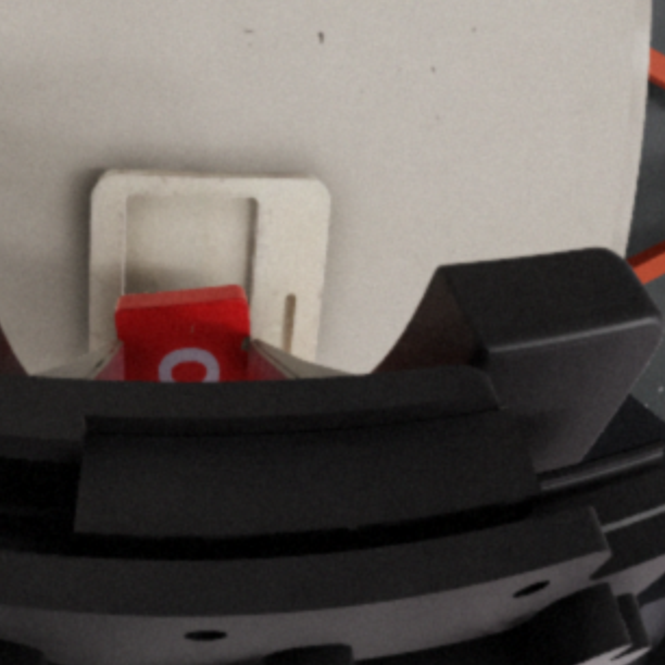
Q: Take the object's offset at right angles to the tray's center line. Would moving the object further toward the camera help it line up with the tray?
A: Yes

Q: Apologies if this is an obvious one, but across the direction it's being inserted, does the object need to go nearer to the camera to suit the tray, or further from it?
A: nearer

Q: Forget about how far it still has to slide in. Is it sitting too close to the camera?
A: No

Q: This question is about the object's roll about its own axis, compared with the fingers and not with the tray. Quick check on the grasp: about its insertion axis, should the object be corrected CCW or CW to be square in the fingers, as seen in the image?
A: CW

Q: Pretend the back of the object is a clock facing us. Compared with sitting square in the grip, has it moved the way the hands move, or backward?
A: It has moved backward, 6°.

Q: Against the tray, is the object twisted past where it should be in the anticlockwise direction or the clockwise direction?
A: anticlockwise

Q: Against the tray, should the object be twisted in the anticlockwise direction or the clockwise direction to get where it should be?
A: clockwise

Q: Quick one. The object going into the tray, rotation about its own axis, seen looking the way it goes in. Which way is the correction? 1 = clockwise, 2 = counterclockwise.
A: 1
